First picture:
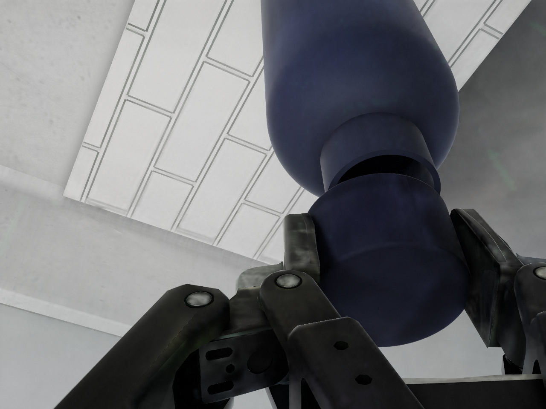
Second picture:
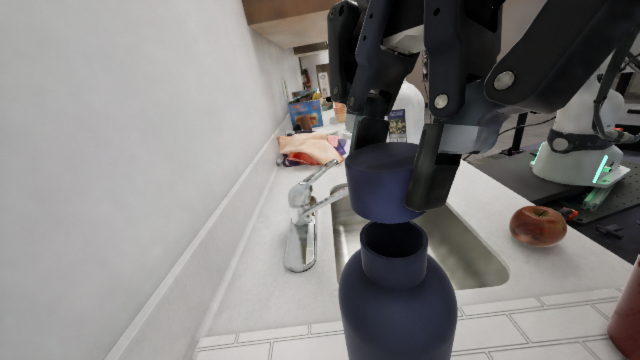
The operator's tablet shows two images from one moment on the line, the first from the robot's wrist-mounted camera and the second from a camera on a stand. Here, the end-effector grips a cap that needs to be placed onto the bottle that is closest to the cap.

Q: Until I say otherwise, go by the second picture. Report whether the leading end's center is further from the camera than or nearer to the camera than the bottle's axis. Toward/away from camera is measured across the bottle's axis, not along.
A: further

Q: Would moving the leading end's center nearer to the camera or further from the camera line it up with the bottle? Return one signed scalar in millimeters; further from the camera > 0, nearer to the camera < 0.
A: -7.3

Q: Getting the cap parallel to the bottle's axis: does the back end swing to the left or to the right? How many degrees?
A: right, 1°

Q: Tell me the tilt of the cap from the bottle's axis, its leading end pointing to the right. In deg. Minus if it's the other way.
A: 1

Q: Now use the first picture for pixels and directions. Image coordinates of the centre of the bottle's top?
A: (383, 195)

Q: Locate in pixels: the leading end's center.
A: (374, 227)

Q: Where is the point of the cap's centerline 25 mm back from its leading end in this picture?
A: (388, 294)

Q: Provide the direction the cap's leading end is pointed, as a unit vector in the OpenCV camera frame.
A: [-0.02, -0.67, 0.75]

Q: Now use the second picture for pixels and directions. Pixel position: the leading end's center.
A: (388, 200)

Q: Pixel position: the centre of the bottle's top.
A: (392, 236)

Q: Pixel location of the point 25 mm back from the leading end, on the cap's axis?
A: (386, 159)

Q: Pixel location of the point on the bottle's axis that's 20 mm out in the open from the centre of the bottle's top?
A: (391, 206)

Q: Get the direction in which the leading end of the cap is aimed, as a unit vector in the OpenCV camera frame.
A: [0.18, 0.89, 0.43]

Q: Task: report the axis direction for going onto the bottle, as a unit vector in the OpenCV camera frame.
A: [0.15, 0.89, 0.43]

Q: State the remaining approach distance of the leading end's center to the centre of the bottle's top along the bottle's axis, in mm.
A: 18.9 mm

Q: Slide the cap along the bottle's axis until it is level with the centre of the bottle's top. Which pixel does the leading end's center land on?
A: (389, 227)

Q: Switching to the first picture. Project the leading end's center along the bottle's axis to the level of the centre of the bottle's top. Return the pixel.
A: (364, 187)
